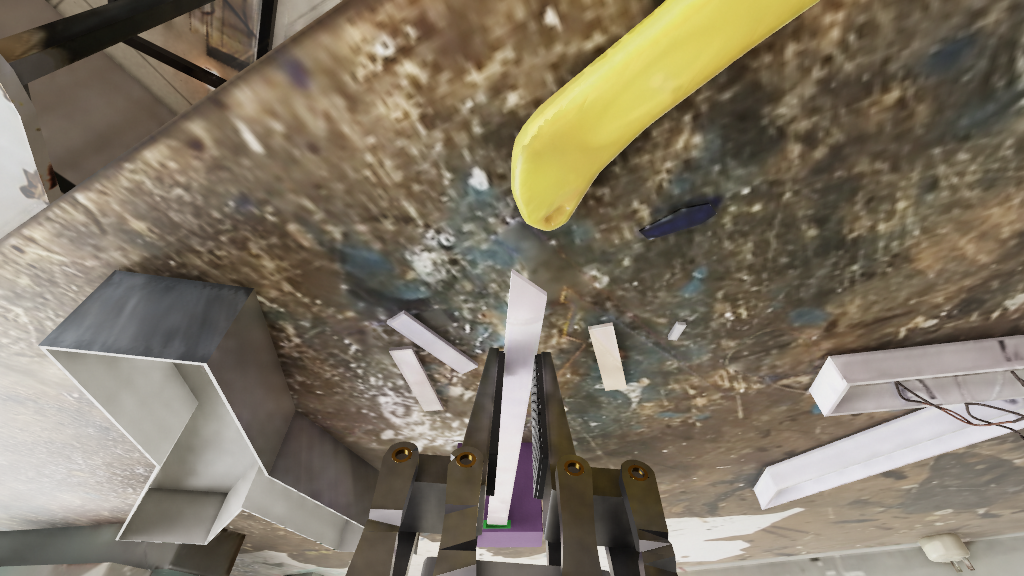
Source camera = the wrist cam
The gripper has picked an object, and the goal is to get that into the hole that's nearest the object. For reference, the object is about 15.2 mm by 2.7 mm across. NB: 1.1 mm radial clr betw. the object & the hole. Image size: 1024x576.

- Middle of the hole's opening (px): (496, 524)
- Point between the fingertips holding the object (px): (518, 372)
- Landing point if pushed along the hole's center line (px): (497, 523)
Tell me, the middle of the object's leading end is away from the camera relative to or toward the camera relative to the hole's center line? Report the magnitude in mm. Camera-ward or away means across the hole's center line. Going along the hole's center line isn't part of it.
Away, 0.5 mm
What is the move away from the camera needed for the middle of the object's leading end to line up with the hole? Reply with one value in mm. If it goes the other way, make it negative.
-0.5
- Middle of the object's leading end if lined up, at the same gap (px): (496, 523)
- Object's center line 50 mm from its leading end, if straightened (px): (493, 499)
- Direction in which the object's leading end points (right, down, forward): [-0.08, 0.76, 0.65]
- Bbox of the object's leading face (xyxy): [487, 520, 506, 525]
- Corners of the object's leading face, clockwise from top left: (487, 520), (506, 521), (506, 525), (487, 524)
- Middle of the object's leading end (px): (496, 522)
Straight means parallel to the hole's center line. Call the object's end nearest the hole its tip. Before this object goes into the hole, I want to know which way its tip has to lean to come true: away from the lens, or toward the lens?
Away from the lens
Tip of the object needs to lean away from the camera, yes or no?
Yes
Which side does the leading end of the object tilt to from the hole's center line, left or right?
Left
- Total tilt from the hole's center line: 7°
